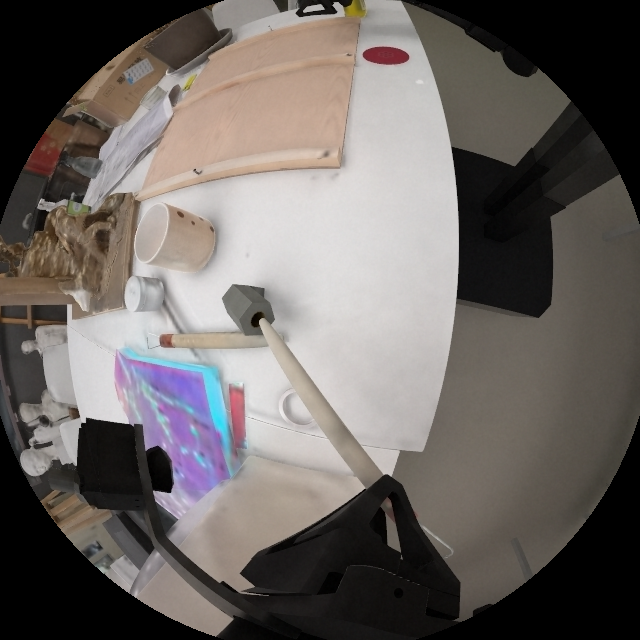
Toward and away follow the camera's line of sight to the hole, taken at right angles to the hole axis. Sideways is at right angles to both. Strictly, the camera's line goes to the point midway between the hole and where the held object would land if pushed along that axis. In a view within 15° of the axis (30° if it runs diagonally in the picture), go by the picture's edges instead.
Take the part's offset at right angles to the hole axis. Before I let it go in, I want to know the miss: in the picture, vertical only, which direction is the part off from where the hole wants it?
Up

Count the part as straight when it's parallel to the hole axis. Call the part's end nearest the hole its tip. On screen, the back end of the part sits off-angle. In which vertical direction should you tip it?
Up
